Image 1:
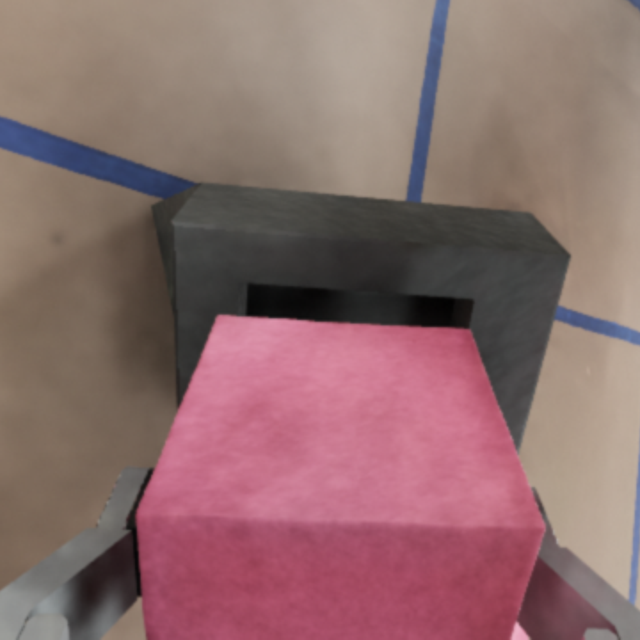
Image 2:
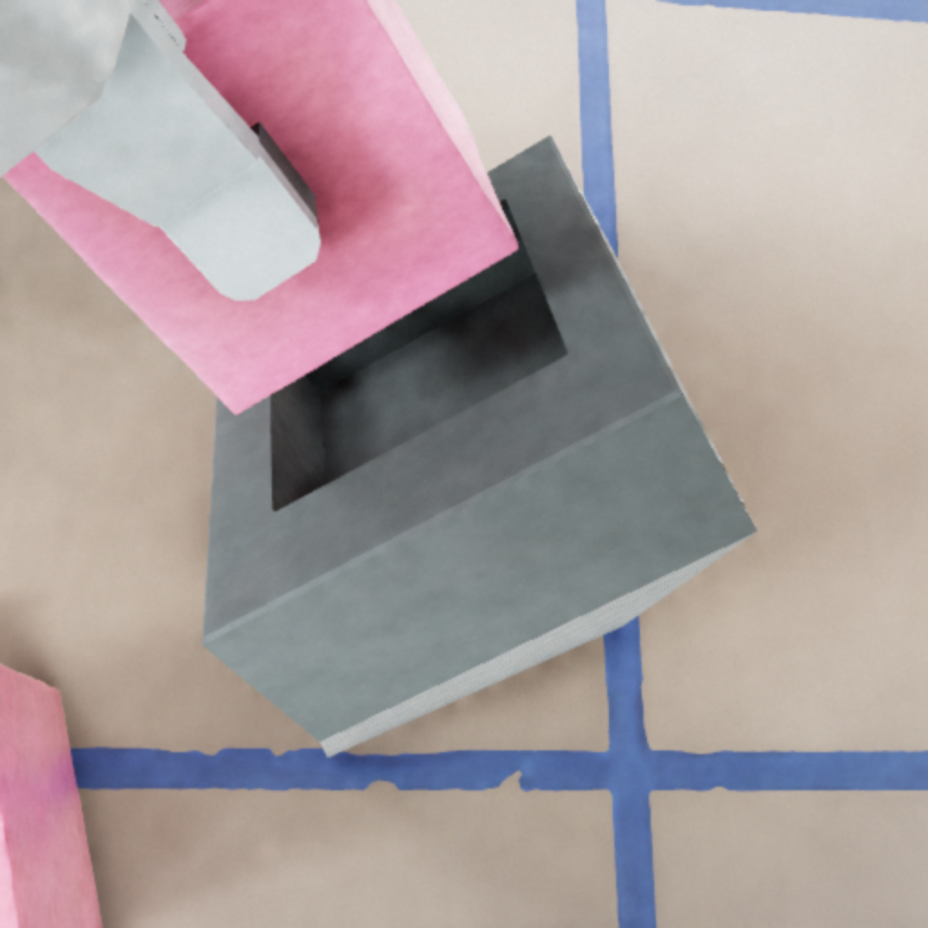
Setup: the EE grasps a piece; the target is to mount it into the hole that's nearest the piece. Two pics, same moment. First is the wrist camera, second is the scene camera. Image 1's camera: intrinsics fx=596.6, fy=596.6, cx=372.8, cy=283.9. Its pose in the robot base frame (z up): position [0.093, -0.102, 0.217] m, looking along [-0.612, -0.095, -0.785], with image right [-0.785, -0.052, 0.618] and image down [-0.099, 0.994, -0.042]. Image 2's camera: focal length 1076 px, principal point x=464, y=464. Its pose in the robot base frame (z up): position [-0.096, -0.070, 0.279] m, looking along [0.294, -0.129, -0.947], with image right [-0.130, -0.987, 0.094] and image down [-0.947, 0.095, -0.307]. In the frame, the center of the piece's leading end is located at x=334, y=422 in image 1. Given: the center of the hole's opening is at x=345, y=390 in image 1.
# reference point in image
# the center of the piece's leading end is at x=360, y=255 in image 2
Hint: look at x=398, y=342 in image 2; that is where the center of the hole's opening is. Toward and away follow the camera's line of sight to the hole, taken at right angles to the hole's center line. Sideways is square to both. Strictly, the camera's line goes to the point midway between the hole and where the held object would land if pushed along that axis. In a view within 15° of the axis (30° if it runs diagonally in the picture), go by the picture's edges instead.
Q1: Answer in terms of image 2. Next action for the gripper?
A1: Shift the piece 0.42 cm to the left and 0.22 cm toward the viewer. Then slide it straight in.
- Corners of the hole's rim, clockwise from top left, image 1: x=234, y=280, x=474, y=299, x=438, y=482, x=231, y=472
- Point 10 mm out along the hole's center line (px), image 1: x=345, y=412
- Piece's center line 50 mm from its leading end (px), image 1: x=333, y=609
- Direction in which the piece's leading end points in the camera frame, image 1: [-0.06, -0.43, 0.90]
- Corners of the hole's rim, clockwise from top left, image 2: x=269, y=334, x=506, y=195, x=568, y=354, x=271, y=515
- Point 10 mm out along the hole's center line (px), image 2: x=371, y=307
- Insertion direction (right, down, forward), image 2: [0.49, 0.63, 0.61]
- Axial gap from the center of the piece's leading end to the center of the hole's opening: 1.92 cm
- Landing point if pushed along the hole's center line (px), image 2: x=411, y=325
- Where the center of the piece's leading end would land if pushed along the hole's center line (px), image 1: x=335, y=379
